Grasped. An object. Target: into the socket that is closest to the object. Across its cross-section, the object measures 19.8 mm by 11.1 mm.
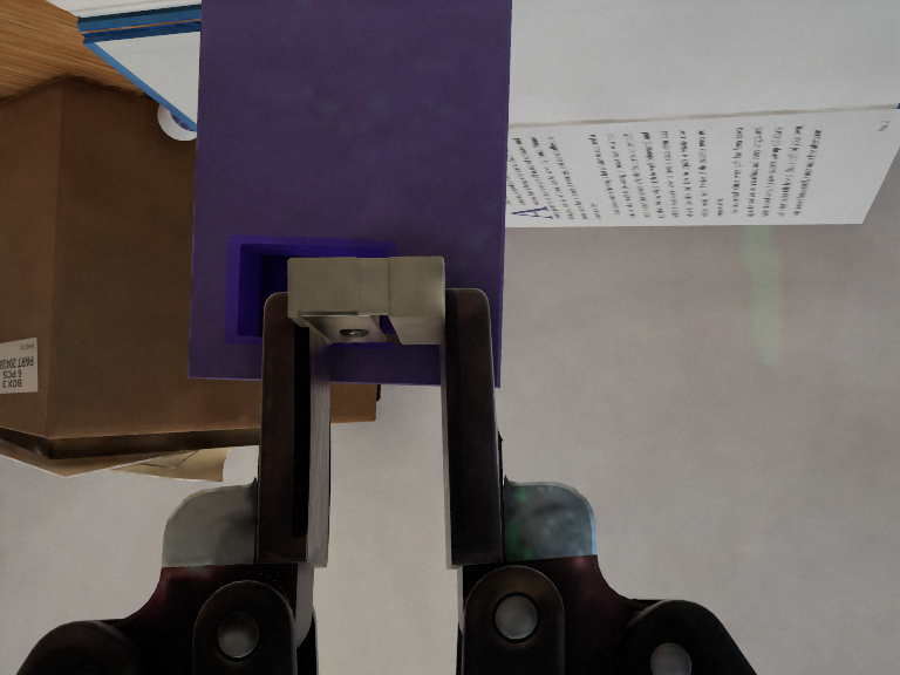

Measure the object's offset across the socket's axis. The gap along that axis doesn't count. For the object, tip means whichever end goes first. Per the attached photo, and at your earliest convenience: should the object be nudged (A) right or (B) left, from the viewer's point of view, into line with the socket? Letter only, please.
B
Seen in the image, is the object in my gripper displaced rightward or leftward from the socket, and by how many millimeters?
Rightward, 13 mm
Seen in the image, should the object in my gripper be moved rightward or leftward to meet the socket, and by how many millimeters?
Leftward, 13 mm
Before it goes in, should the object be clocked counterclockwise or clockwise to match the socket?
clockwise
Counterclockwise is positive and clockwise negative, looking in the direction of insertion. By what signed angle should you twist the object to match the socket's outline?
-2°
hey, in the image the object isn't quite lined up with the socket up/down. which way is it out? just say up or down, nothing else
down
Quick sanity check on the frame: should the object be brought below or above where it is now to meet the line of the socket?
Above
